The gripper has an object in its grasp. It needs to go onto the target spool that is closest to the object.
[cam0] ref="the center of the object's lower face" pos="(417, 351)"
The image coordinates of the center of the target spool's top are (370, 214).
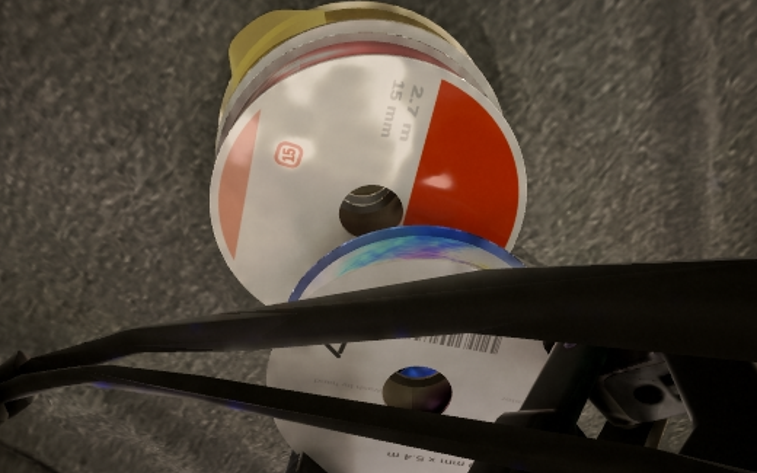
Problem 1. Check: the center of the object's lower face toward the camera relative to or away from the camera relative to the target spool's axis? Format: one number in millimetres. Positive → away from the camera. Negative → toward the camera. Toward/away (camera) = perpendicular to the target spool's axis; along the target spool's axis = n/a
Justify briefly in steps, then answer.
Leading end at (417, 351), target spool at (370, 214)
Gap along the axis ≈ 33.7 mm
Pushed straight on, it lands at (402, 285)
Its miss has a component of 75.3 px away from the camera
Scale that way ≈ 2.57 px/mm
Offset = 75.3 / 2.57 = 29.3 mm
=> 29.3
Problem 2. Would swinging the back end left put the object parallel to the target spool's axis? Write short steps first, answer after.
Leading end at (417, 351)
10 mm back along its center line: (418, 372)
If it were straight, that would be at (422, 374)
The difference has a component of 3.8 px left
At about 3.52 px/mm, that's 3.8 / 3.52 = 1.1 mm
Its back end leans asin(1.1 / 10) = 6° that way, so its leading end points right
=> No
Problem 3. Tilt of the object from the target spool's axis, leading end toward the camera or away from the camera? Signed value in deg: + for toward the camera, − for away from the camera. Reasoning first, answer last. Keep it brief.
If it were straight, the object would be seen about 42° from end-on
It's seen about 35° from end-on
Its back end leans 42 - 35 = 7° toward the camera, so its leading end points away from the camera
=> -7
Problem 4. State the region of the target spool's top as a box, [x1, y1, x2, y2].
[209, 56, 527, 335]
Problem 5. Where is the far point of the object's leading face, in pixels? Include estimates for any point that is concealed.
(435, 454)
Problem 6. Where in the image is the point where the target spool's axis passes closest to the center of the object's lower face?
(382, 276)
